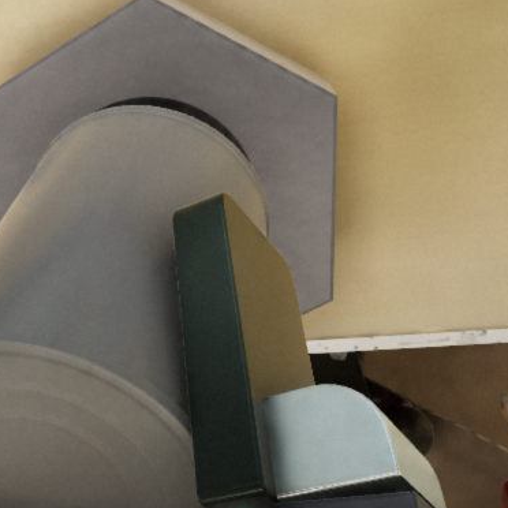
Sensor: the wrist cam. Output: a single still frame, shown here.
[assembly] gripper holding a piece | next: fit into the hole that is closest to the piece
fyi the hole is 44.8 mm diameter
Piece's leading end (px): (147, 215)
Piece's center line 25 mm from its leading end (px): (114, 298)
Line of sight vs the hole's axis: 18°
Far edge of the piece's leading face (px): (114, 302)
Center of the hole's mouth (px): (150, 200)

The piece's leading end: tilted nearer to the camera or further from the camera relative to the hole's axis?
Nearer

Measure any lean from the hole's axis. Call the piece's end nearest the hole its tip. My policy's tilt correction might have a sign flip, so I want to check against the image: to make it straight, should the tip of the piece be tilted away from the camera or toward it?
The tip should be tilted away from the camera.
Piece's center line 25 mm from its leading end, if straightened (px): (127, 266)

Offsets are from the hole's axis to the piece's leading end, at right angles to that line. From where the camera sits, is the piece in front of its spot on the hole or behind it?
in front

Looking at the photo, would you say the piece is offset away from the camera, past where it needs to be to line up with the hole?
No
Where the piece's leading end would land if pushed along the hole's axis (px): (162, 174)
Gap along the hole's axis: 28 mm
